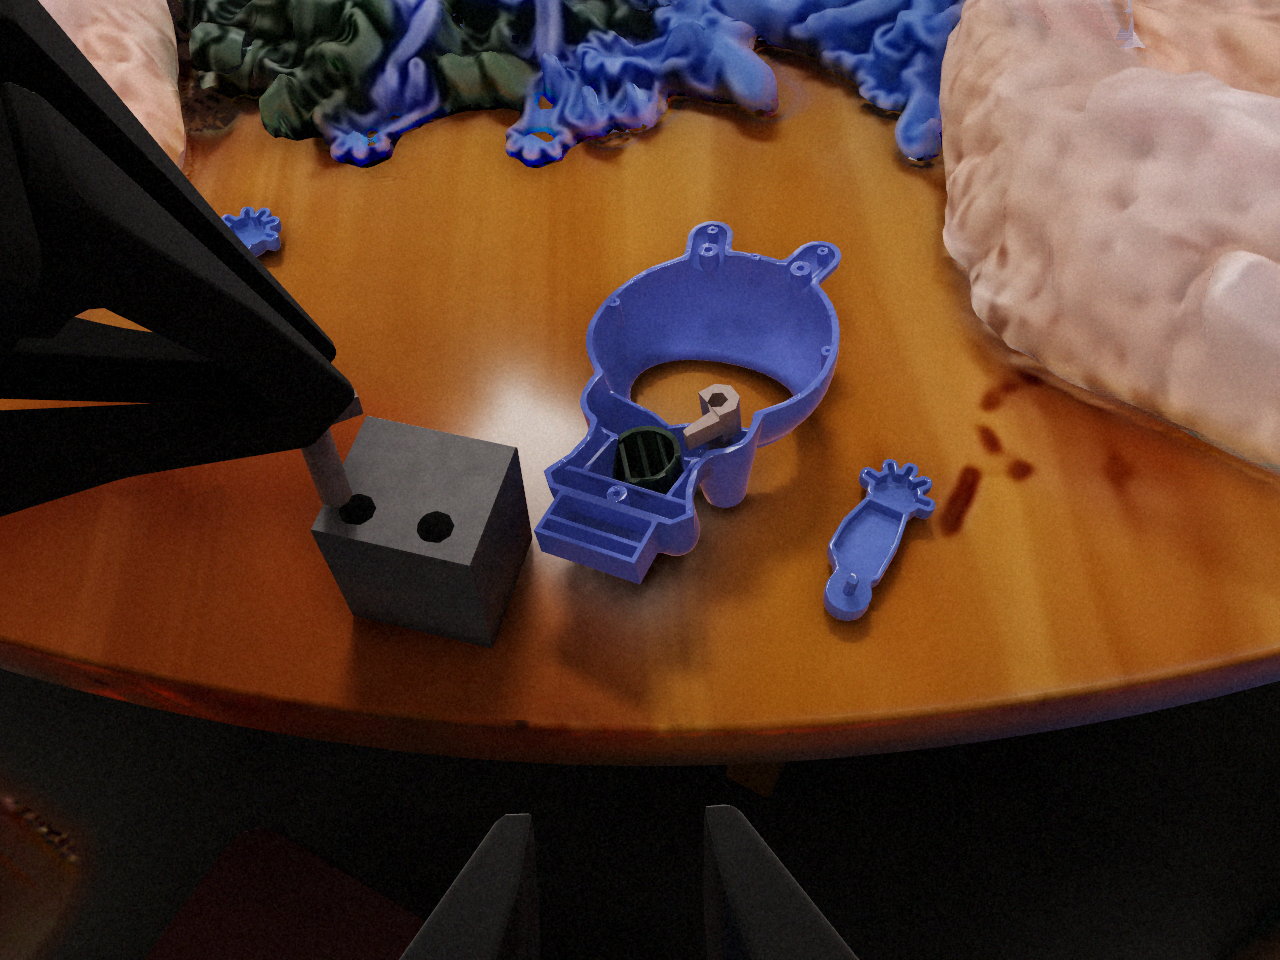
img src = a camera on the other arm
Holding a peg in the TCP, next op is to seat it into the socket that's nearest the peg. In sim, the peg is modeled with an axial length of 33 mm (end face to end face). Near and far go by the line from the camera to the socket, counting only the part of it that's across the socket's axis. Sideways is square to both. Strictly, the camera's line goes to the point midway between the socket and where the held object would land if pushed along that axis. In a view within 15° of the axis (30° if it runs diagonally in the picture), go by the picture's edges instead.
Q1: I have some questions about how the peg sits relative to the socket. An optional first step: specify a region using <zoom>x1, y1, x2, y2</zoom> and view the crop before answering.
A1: <zoom>270, 430, 410, 570</zoom>
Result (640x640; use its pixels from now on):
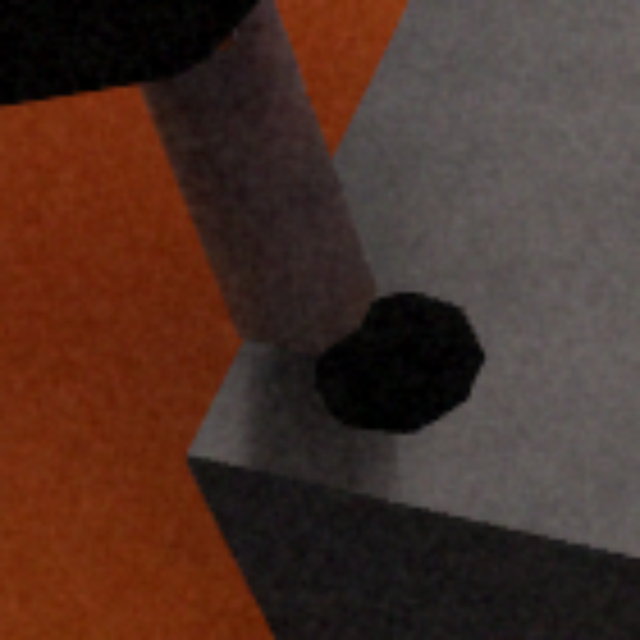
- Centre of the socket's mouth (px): (400, 363)
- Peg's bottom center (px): (302, 297)
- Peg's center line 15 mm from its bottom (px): (228, 97)
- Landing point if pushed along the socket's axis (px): (320, 338)
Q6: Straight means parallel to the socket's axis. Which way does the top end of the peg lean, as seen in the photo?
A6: Right
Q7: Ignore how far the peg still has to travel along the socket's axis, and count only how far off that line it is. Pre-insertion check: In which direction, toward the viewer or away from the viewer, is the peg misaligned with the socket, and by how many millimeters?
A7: Away from the viewer, 2.9 mm
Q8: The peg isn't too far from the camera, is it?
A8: Yes, it is.
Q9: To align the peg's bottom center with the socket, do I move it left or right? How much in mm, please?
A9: Right, 2.7 mm
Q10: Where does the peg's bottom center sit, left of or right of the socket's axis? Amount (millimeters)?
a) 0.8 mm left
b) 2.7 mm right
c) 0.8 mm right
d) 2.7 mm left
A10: d
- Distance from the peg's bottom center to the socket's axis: 4.0 mm
